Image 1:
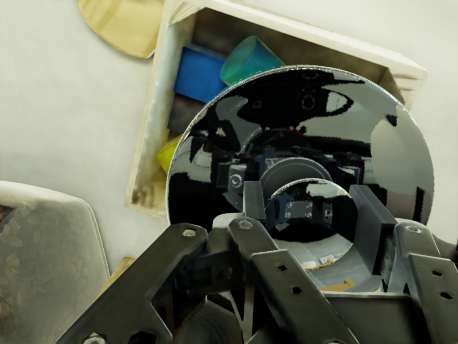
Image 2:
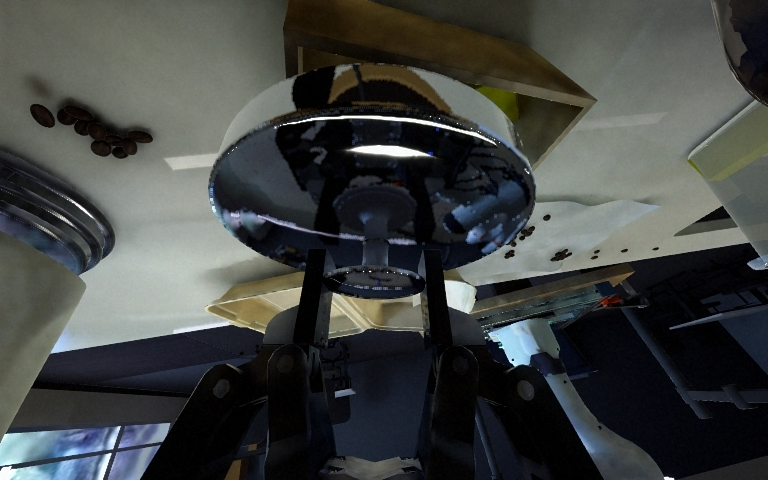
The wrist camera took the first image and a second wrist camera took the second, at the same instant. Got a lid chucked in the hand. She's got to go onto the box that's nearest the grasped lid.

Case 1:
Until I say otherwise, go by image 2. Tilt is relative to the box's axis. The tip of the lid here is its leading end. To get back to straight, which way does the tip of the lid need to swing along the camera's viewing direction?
Away from the camera
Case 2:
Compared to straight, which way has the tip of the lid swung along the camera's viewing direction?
Toward the camera
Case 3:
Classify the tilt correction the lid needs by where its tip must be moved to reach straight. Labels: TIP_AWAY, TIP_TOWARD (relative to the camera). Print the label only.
TIP_AWAY
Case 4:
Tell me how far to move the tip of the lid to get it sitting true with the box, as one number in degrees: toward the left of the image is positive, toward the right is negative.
10.7°
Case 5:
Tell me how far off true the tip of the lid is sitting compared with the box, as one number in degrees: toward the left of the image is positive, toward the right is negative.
-10.7°
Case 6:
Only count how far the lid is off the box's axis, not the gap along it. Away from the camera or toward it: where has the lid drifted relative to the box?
Toward it
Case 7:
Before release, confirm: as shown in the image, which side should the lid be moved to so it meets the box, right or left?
Right
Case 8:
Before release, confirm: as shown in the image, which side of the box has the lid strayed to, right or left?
Left
